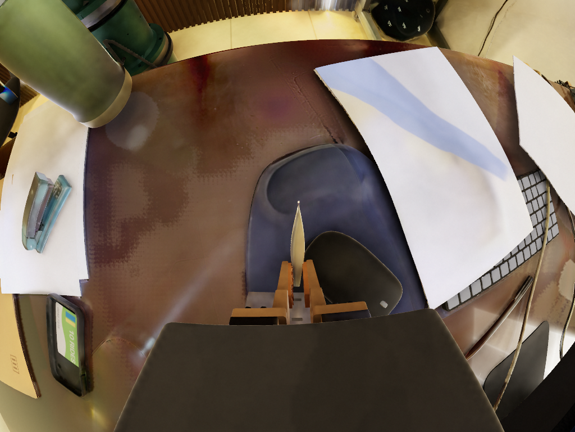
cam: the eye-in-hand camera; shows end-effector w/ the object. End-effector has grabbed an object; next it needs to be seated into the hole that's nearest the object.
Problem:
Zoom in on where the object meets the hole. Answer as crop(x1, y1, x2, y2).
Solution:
crop(240, 220, 340, 320)
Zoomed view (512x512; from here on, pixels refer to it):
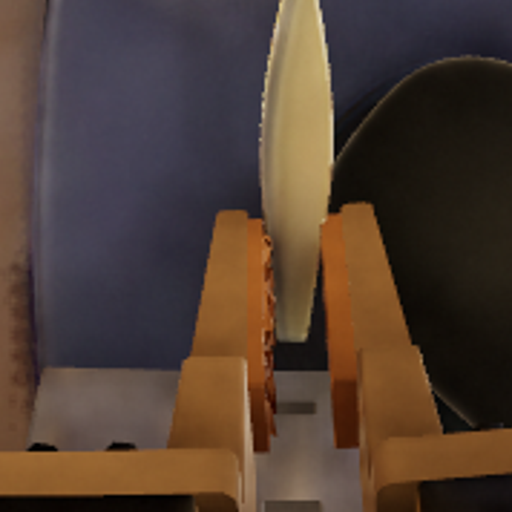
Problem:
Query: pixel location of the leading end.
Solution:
(291, 337)
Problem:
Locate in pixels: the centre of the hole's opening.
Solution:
(288, 408)
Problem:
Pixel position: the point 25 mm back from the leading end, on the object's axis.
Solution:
(295, 203)
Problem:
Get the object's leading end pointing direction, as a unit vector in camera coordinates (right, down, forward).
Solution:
[0.00, 0.89, 0.45]
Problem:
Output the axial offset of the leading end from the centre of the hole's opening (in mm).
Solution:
13.8
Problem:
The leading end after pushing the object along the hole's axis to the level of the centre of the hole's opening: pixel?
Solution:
(289, 408)
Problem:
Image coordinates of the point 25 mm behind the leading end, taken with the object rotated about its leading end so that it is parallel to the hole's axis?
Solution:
(295, 193)
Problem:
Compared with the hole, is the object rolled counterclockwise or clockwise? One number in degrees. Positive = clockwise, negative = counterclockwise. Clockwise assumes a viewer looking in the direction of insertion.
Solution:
+1
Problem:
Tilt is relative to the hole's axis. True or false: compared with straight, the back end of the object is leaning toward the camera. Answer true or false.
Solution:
true
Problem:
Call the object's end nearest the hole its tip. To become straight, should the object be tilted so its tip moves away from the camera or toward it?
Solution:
It should be tilted so its tip moves toward the camera.
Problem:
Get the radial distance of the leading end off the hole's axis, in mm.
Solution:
0.2
